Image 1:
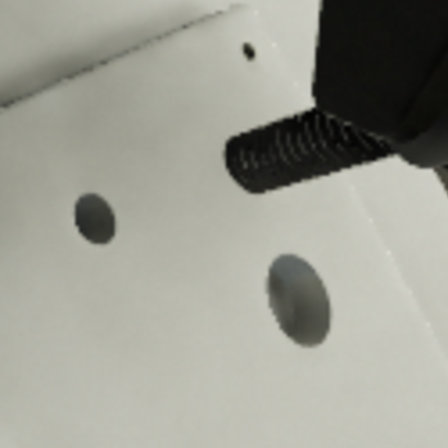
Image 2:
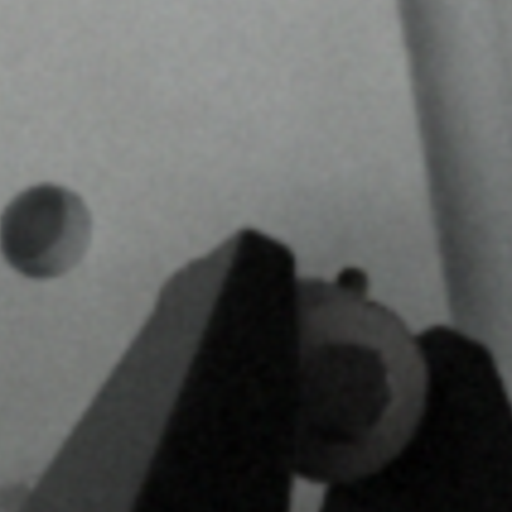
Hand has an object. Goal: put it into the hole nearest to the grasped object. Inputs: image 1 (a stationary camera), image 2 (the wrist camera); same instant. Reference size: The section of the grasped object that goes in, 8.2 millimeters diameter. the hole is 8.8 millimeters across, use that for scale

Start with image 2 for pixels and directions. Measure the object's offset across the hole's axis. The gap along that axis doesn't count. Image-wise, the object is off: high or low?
Low

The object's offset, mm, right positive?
4.2 mm

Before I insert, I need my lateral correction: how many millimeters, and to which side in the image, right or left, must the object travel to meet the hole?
4.2 mm, left
